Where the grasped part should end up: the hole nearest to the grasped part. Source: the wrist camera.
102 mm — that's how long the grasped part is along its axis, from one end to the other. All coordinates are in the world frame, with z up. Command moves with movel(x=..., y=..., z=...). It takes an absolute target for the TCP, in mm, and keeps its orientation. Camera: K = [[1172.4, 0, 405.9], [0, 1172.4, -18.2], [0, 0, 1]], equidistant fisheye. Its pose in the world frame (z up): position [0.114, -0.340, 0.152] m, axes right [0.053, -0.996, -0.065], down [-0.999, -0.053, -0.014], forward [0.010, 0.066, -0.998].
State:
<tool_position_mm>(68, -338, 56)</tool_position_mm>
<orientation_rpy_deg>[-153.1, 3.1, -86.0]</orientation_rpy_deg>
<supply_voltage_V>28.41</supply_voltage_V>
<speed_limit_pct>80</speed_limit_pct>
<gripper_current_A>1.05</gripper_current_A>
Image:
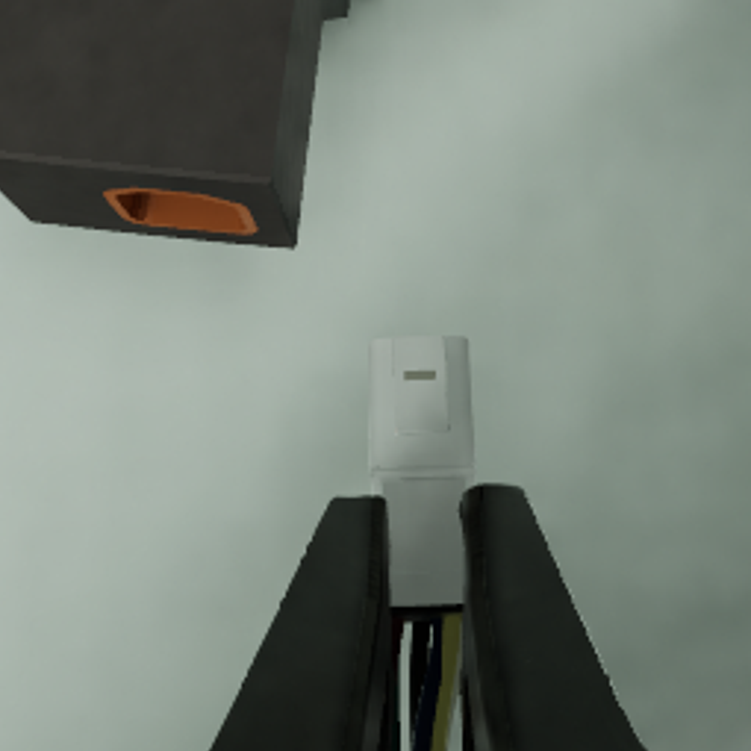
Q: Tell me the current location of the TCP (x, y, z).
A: (68, -338, 56)

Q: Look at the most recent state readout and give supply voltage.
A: 28.41 V

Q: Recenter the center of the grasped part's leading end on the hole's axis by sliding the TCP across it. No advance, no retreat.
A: movel(x=73, y=-315, z=65)
